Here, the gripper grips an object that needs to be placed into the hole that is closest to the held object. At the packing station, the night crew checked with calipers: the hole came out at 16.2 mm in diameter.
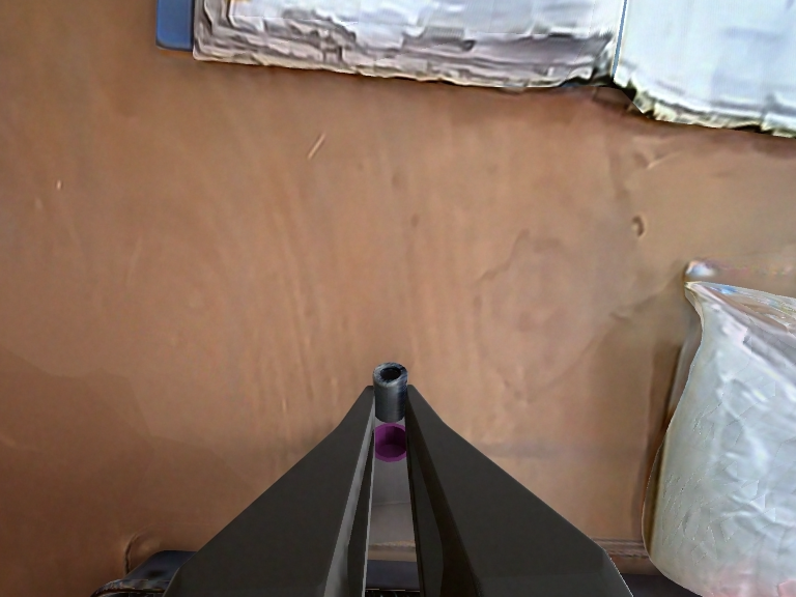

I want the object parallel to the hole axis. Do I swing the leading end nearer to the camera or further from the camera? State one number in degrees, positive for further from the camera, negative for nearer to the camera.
-3
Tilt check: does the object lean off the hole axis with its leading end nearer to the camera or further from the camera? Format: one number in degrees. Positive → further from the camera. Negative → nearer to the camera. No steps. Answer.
3
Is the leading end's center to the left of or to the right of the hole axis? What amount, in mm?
0 mm
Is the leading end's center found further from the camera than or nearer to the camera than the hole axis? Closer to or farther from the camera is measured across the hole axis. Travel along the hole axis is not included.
nearer
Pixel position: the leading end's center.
(390, 410)
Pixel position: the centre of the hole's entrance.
(390, 441)
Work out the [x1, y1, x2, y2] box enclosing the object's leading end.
[373, 398, 406, 423]
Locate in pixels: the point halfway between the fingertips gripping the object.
(390, 398)
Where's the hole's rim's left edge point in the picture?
(371, 441)
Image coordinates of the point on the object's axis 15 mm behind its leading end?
(390, 380)
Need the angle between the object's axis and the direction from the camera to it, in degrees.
43°
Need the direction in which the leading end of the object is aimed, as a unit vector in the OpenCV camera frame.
[-0.02, 0.90, 0.44]
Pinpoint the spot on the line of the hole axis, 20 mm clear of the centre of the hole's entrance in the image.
(391, 404)
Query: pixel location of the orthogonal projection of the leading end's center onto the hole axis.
(391, 403)
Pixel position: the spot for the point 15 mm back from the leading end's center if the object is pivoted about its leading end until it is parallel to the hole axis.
(390, 378)
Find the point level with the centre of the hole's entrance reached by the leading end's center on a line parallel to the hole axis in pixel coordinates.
(389, 448)
